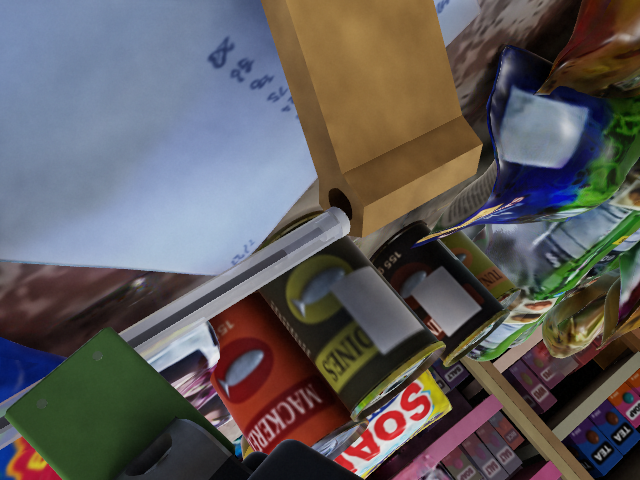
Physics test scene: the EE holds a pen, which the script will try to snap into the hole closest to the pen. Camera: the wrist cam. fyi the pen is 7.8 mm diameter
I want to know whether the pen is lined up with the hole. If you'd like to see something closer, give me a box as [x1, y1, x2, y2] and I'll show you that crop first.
[220, 150, 420, 350]
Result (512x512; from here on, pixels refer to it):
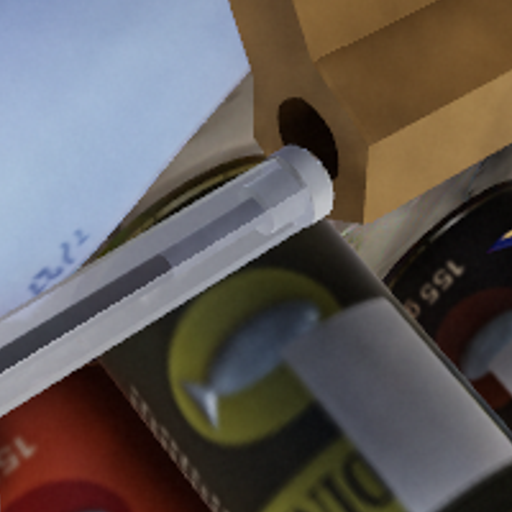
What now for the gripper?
Swing the pen's rear end 3° up in the image, pivoting on its leading end. Move the pen 3 mm up in the image and 2 mm away from the camera. Then push it straight in.
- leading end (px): [311, 177]
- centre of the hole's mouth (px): [307, 141]
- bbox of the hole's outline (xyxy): [277, 97, 338, 184]
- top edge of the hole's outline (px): [284, 97]
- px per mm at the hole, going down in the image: 10.1
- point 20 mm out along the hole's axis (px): [143, 227]
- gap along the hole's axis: 3 mm
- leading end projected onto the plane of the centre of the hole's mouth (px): [331, 166]
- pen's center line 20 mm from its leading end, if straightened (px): [143, 267]
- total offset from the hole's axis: 4 mm
